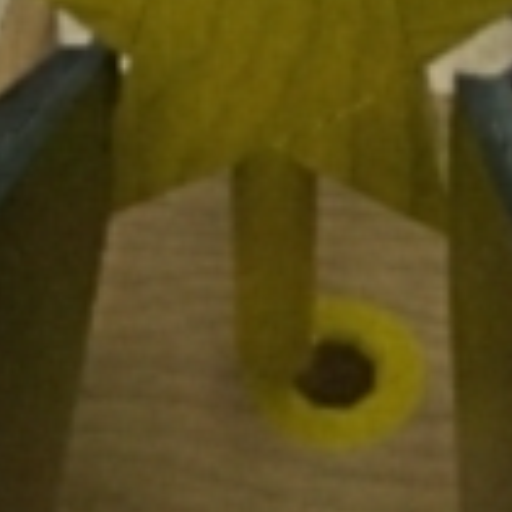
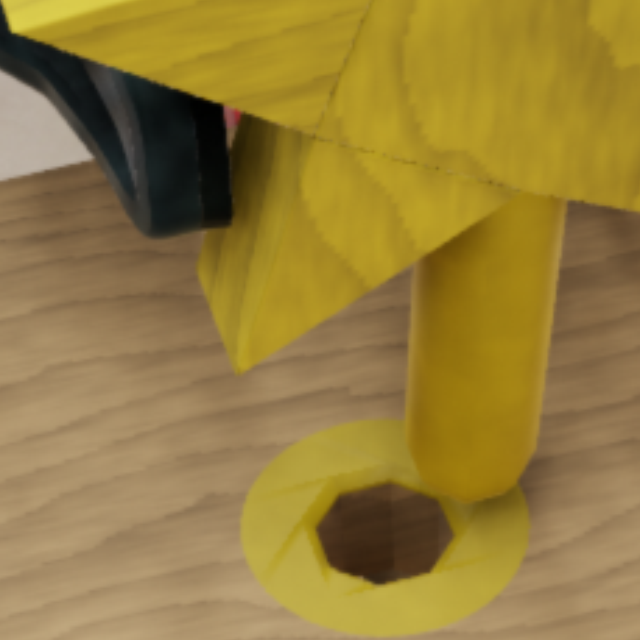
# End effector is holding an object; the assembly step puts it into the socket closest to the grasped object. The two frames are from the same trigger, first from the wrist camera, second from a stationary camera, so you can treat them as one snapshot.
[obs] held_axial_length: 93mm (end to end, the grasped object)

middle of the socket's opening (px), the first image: x=334, y=370
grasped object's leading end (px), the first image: x=275, y=361
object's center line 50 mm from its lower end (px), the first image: x=275, y=52
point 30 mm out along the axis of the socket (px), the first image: x=341, y=231
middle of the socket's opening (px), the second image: x=383, y=523
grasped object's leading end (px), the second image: x=468, y=463
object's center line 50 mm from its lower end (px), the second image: x=505, y=47
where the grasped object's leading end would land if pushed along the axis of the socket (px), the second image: x=468, y=490
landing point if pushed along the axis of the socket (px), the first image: x=275, y=375
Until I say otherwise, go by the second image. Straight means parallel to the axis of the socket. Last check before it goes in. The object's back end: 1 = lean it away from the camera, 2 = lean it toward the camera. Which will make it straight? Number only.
1
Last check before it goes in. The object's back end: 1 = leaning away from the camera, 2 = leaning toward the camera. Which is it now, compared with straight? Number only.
2
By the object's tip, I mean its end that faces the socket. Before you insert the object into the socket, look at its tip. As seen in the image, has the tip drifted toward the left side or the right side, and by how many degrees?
The left side, 3 degrees
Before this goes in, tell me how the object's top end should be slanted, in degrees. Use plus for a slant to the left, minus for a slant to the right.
+3°
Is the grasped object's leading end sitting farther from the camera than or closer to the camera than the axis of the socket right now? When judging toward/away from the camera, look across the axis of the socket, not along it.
farther
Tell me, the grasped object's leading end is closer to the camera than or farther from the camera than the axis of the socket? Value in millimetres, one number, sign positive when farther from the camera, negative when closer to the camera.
+3.6
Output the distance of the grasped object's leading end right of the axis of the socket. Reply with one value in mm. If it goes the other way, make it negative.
+7.1
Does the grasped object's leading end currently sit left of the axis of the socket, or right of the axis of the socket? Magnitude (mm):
right, 7.1 mm
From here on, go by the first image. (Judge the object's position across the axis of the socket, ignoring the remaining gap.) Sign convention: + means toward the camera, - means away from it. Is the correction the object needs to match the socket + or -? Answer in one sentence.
The correction is -.
